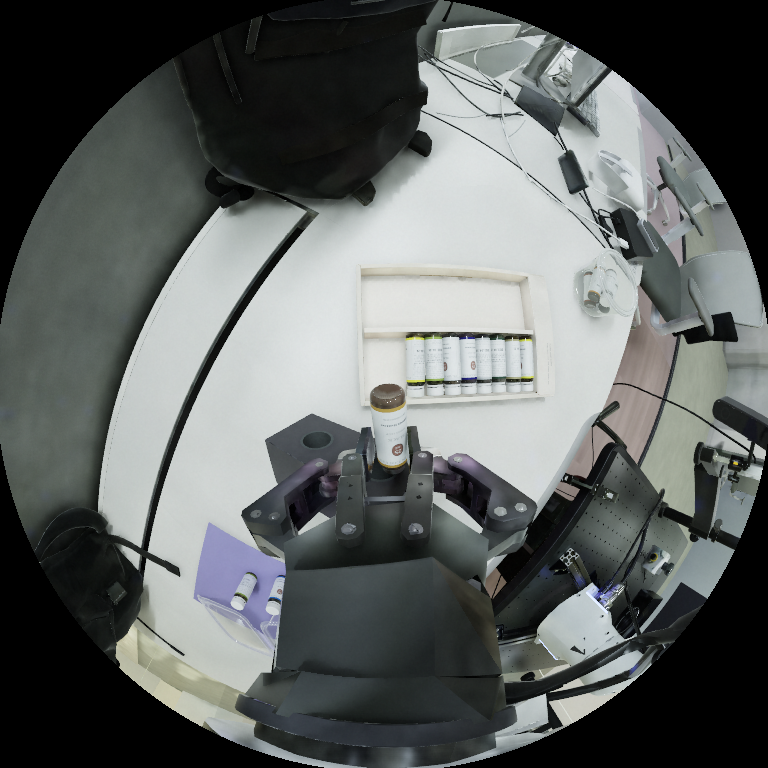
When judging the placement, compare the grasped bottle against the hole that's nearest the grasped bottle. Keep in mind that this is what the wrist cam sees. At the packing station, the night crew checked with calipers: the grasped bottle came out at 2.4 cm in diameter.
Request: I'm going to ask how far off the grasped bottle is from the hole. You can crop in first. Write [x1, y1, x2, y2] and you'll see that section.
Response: [310, 370, 450, 510]
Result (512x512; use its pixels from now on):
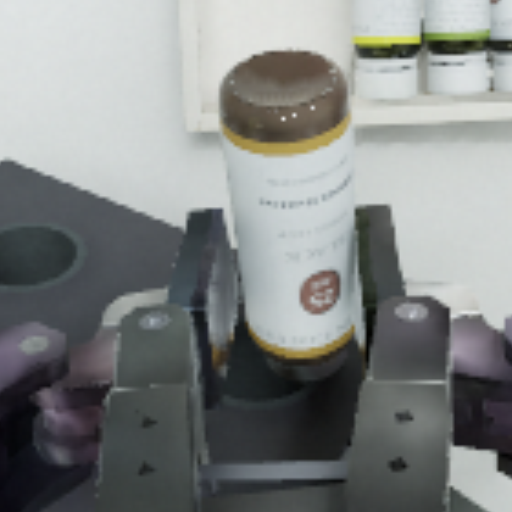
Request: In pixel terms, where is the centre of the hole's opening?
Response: (256, 359)
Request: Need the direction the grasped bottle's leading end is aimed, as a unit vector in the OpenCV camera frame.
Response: [0.08, 0.85, 0.51]
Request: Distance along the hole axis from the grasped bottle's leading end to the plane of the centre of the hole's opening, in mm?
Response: 2.2 mm
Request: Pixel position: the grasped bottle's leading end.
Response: (305, 350)
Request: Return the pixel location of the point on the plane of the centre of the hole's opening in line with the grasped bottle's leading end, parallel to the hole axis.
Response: (305, 358)
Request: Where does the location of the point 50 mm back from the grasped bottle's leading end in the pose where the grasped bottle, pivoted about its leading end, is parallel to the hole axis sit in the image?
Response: (313, 154)
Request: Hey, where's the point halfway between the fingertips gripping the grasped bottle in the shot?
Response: (296, 252)
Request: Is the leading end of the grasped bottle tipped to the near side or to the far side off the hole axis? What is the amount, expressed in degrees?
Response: far side, 8.1°
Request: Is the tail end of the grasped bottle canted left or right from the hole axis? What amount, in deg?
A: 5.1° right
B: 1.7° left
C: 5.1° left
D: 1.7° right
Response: C
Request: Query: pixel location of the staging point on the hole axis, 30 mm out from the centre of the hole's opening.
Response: (257, 249)
